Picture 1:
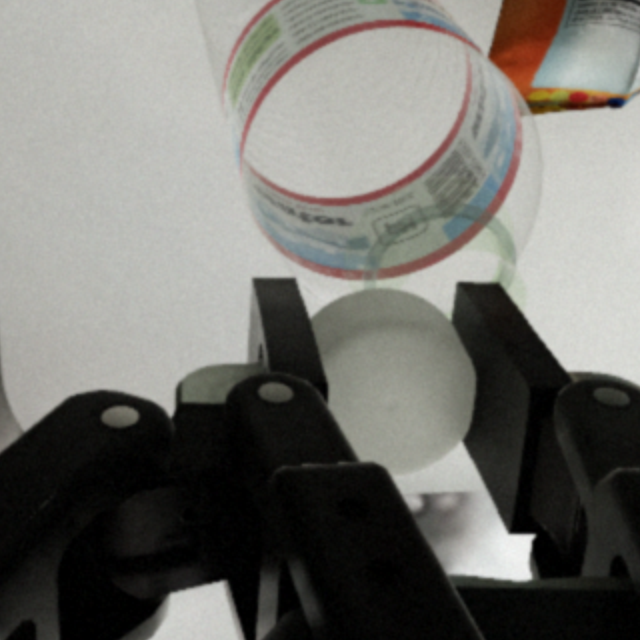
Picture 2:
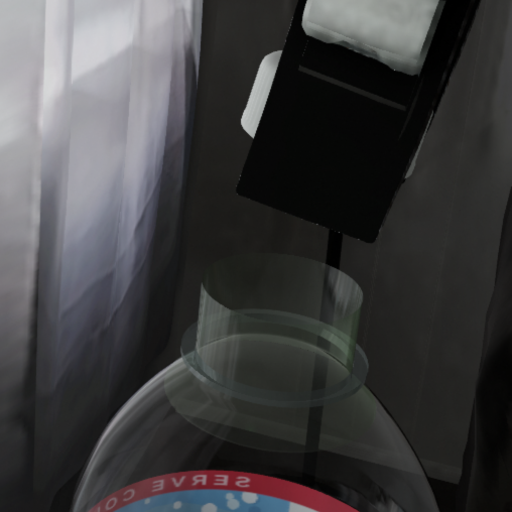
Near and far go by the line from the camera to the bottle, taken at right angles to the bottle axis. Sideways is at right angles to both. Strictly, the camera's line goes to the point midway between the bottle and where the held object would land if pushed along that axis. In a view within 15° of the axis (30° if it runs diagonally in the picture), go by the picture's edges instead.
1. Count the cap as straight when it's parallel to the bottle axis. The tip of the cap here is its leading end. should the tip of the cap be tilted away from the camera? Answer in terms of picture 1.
no
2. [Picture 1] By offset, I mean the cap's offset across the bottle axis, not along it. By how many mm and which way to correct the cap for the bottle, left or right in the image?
16.4 mm right
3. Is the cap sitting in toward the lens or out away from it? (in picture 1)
in
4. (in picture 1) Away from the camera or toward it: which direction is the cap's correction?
Away from the camera.
